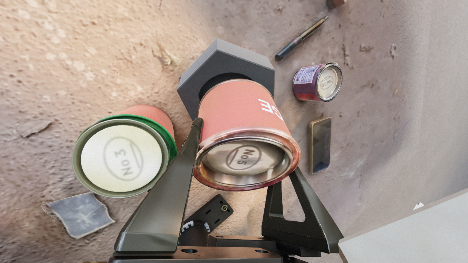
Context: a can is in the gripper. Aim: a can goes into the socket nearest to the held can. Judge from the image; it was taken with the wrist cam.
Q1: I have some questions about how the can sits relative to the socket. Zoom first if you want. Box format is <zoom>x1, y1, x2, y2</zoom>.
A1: <zoom>120, 0, 350, 230</zoom>
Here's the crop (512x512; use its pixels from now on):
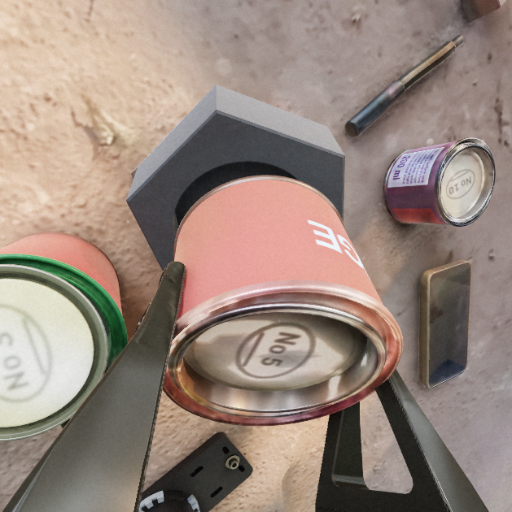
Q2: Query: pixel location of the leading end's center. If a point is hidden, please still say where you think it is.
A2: (260, 257)
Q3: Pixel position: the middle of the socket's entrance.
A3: (245, 231)
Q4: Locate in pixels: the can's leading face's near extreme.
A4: (252, 174)
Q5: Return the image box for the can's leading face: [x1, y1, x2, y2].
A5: [174, 174, 345, 314]
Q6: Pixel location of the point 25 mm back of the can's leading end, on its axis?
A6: (265, 293)
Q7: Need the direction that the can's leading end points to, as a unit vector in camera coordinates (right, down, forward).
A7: [-0.06, -0.69, 0.72]
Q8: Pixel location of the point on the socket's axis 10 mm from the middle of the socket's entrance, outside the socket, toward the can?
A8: (246, 241)
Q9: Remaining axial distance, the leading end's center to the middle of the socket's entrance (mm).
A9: 44.4 mm
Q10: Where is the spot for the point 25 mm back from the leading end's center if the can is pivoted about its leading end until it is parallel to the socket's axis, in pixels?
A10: (266, 295)
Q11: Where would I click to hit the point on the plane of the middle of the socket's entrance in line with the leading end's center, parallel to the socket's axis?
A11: (253, 205)
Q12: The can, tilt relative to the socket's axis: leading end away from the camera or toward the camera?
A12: Away
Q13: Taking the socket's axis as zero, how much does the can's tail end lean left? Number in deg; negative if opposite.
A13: 1
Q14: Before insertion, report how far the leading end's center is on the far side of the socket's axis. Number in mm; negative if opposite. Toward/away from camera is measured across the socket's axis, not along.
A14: -16.4
